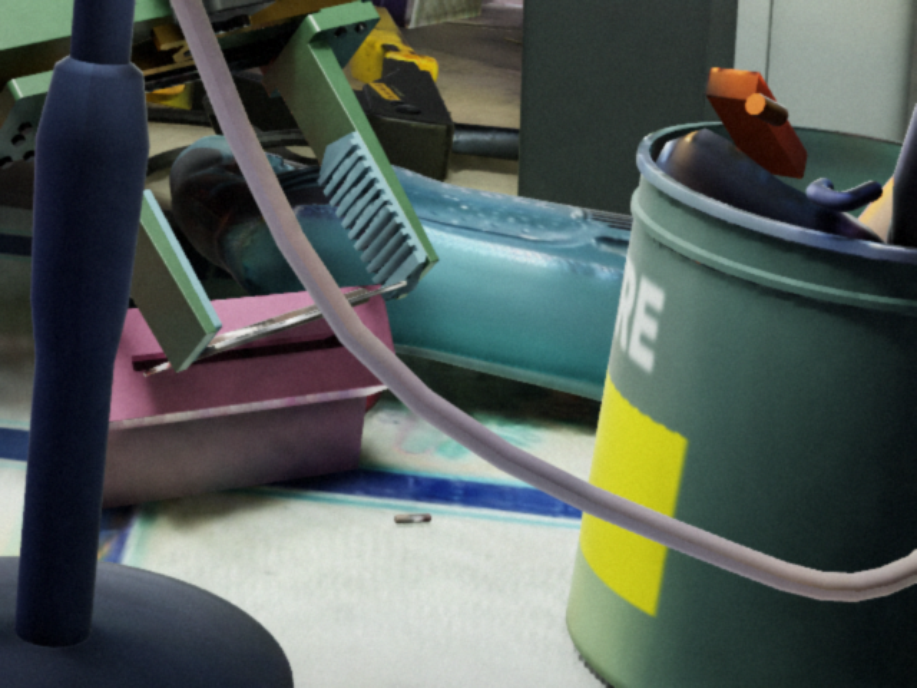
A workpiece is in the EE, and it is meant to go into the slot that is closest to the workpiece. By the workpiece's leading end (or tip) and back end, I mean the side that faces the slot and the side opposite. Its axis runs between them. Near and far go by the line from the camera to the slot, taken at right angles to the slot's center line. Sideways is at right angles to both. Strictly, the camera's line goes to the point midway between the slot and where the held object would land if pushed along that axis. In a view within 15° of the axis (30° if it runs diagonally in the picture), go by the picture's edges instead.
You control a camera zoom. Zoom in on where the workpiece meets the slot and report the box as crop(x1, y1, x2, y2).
crop(0, 130, 370, 500)
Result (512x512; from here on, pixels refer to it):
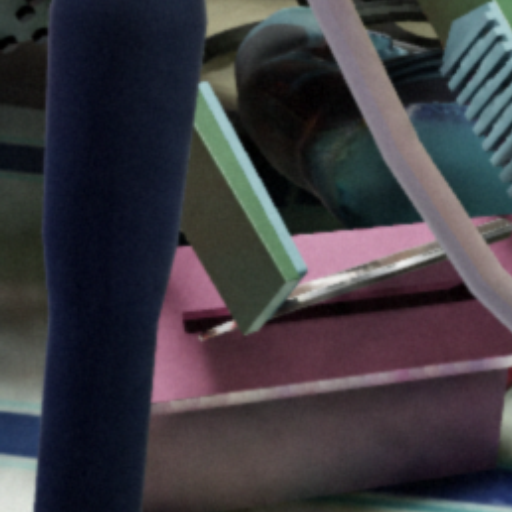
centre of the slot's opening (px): (335, 305)
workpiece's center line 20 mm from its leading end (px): (380, 274)
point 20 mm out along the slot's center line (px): (380, 286)
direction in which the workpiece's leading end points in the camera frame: [-0.56, 0.20, 0.80]
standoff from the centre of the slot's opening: 0.9 mm
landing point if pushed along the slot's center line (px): (332, 293)
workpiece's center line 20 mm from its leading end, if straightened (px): (379, 273)
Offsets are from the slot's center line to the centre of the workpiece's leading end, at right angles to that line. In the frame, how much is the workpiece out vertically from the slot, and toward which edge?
2.6 mm, toward the top edge
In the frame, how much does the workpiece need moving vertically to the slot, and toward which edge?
2.6 mm, toward the bottom edge
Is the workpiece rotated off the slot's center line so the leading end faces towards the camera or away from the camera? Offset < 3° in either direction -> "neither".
neither
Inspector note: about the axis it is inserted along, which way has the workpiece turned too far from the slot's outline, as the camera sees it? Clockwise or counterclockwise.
counterclockwise
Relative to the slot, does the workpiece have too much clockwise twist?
No.
